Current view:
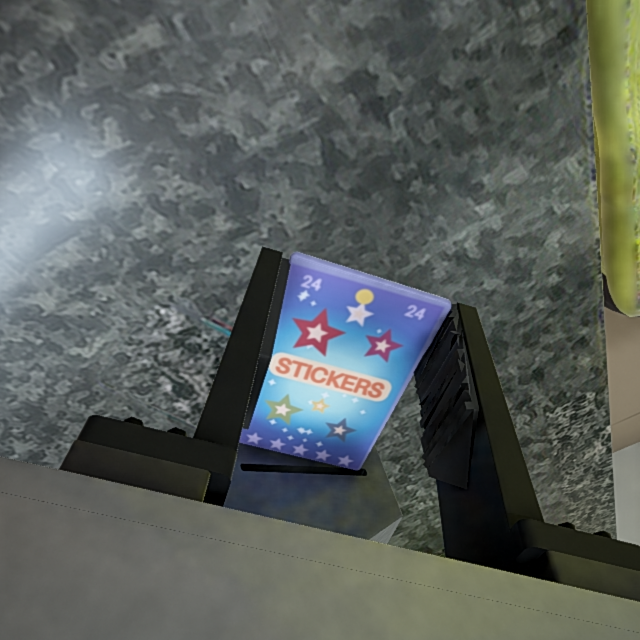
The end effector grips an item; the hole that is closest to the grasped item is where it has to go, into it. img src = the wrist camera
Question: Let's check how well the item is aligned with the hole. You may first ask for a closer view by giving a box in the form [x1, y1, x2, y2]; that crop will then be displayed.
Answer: [120, 170, 460, 510]
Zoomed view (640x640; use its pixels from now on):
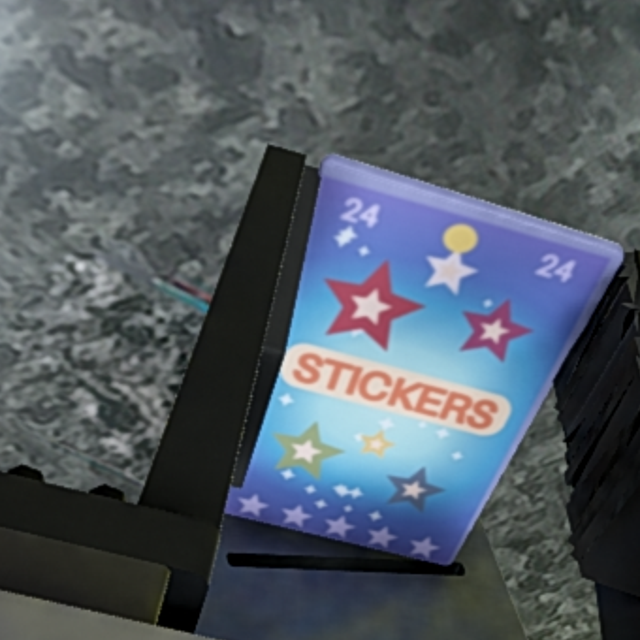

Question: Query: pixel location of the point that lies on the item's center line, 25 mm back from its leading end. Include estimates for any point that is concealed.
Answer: (370, 455)

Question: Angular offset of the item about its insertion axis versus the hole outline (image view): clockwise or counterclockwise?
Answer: clockwise

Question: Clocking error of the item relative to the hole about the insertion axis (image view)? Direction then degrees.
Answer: CW 14.6 deg

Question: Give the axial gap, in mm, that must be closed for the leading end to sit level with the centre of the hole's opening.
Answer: 1.6 mm

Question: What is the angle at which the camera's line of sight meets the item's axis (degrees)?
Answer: 41.2 degrees

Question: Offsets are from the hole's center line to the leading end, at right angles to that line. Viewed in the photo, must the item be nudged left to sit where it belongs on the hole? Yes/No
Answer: No

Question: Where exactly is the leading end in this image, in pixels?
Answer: (336, 537)

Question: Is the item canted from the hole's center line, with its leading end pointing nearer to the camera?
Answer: No

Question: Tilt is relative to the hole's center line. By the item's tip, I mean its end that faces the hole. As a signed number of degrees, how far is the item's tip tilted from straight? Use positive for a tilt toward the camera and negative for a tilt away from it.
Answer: -5.3°

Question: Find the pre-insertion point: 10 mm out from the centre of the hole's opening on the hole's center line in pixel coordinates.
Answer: (364, 530)

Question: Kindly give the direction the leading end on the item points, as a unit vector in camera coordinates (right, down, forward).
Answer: [-0.28, 0.77, 0.58]

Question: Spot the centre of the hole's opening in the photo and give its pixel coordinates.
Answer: (350, 564)

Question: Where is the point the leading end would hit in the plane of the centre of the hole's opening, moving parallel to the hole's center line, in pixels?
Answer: (334, 542)

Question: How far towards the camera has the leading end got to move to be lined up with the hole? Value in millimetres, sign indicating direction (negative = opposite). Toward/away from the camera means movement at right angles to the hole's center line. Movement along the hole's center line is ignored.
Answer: +3.9

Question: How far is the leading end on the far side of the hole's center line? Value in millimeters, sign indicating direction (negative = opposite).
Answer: +3.9

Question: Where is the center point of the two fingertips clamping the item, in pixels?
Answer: (446, 273)

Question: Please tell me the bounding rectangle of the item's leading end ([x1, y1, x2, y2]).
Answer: [223, 505, 444, 568]

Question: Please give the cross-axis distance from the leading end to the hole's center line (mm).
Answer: 6.2 mm
